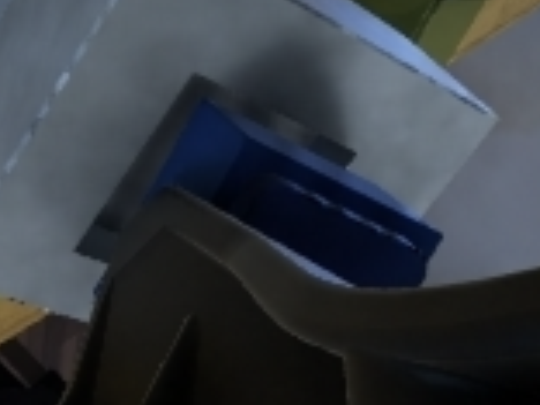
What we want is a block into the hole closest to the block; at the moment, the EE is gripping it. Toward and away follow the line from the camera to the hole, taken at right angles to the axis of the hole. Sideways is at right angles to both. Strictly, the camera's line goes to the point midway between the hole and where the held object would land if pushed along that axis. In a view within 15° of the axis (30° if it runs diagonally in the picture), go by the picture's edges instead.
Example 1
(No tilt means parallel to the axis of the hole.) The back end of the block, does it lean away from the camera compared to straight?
No
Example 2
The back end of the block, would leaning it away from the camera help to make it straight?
Yes
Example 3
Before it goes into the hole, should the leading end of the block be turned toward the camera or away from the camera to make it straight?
toward
